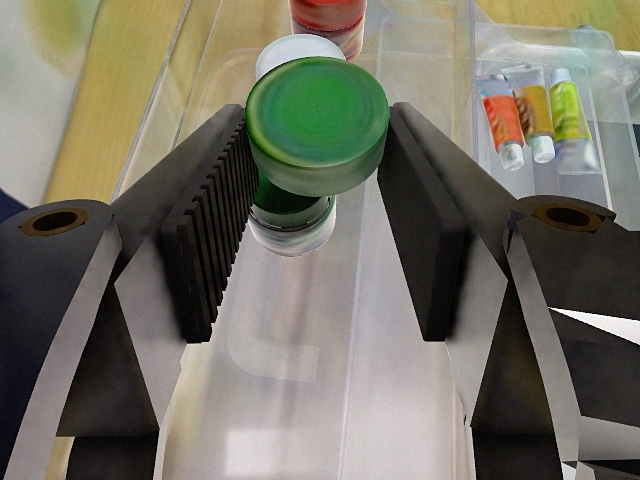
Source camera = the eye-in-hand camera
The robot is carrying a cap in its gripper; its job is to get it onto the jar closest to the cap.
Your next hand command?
Move the cap 0.0102 m left and 0.0097 m to the far side. Then guide it straight on.
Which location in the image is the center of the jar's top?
(285, 176)
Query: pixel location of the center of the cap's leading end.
(317, 140)
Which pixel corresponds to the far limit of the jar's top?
(282, 141)
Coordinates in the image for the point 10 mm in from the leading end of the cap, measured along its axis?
(316, 112)
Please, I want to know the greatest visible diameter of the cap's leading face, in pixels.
134
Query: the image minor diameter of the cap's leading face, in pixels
107
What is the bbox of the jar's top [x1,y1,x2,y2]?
[242, 141, 328, 214]
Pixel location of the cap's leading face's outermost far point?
(311, 90)
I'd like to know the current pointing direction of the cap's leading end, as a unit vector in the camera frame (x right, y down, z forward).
[0.02, 0.43, 0.90]
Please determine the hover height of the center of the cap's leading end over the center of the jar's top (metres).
0.0294
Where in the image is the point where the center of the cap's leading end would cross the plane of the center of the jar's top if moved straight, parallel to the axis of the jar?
(320, 198)
